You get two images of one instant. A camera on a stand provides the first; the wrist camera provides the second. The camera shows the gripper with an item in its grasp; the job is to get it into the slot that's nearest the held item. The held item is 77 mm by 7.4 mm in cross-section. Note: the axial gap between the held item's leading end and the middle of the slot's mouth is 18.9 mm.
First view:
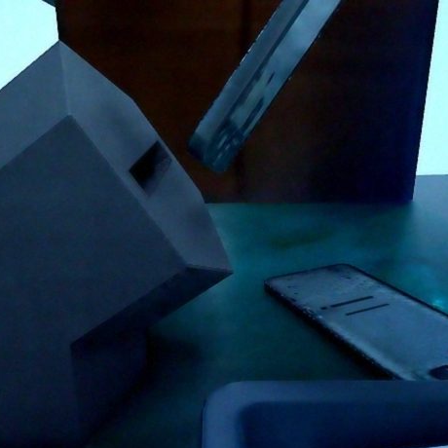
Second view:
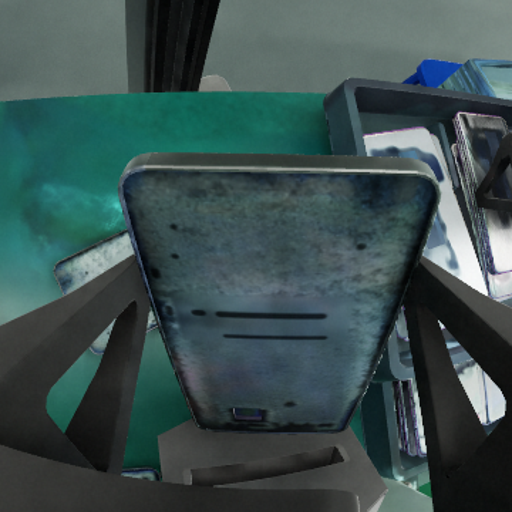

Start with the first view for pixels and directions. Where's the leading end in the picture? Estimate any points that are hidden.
(205, 165)

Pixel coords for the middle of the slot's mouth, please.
(154, 164)

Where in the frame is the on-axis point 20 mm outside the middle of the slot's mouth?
(190, 138)

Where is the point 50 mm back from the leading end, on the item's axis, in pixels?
(272, 68)

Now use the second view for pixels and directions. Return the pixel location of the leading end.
(271, 428)

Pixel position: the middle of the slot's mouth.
(268, 468)

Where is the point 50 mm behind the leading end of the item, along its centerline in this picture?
(273, 389)

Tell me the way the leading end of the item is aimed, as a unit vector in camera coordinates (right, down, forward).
[-0.01, 0.81, 0.59]

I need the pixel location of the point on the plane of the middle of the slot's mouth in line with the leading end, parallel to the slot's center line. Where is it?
(268, 449)

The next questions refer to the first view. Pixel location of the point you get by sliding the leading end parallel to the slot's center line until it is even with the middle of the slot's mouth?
(171, 189)

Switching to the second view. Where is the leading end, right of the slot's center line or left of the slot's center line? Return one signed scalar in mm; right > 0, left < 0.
-1.6

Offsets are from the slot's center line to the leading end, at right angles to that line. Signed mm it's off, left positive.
1.6 mm

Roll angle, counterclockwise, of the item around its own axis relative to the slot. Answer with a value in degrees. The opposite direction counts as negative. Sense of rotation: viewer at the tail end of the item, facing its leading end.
-16.0

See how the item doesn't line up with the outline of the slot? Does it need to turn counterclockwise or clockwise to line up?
counterclockwise

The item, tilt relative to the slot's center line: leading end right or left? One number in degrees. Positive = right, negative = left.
1.5

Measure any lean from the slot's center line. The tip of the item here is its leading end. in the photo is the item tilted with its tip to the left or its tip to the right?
right

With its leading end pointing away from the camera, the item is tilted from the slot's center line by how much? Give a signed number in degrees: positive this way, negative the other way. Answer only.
21.3

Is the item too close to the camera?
No.

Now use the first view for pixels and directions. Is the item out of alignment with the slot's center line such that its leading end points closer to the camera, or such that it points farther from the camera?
Closer

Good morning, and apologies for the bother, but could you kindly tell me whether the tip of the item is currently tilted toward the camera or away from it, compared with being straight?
Toward
